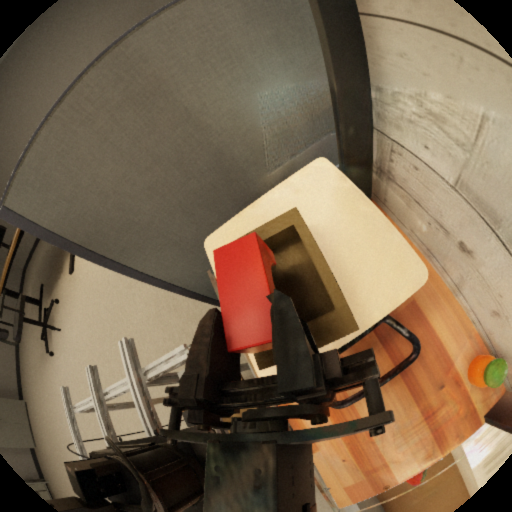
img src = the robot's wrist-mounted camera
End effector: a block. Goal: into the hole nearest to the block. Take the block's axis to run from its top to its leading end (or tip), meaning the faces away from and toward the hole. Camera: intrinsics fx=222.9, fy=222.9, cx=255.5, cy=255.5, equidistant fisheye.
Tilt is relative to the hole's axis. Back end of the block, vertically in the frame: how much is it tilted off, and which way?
3°, up
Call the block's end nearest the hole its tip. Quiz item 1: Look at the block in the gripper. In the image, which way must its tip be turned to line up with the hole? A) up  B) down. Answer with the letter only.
A
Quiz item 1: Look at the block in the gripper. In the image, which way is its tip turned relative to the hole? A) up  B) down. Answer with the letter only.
B
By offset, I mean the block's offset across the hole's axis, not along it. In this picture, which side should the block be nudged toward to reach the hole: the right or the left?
It should be nudged toward the right.
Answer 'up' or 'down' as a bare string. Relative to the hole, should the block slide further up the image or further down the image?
up
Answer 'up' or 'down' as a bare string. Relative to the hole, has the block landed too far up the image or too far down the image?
down
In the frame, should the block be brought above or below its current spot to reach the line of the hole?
Above
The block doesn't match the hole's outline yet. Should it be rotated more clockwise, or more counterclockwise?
It should be rotated more counterclockwise.
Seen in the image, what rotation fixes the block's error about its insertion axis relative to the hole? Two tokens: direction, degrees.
anticlockwise 6
